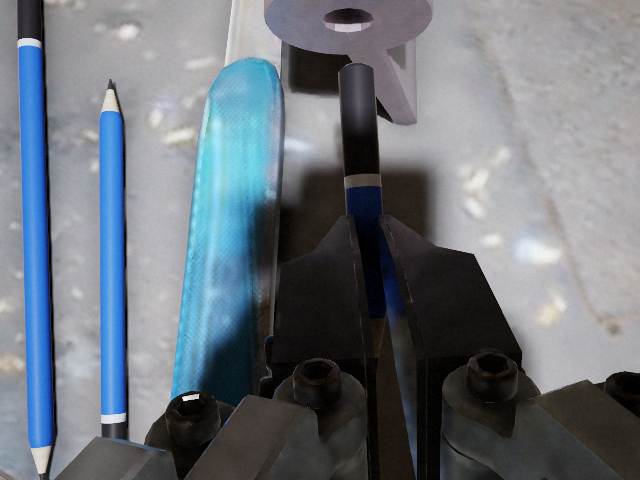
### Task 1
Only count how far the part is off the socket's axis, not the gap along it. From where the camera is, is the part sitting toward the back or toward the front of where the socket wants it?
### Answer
front
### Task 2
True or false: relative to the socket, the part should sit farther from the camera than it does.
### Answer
True
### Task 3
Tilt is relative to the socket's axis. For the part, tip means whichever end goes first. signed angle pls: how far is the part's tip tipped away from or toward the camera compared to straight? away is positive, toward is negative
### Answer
-4°
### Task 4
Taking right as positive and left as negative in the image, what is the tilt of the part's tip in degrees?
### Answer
-3°
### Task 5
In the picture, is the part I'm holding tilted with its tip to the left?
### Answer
Yes
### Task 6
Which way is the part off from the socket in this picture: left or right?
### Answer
right
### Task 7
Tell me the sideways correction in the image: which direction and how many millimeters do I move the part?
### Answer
Left, 1.5 mm
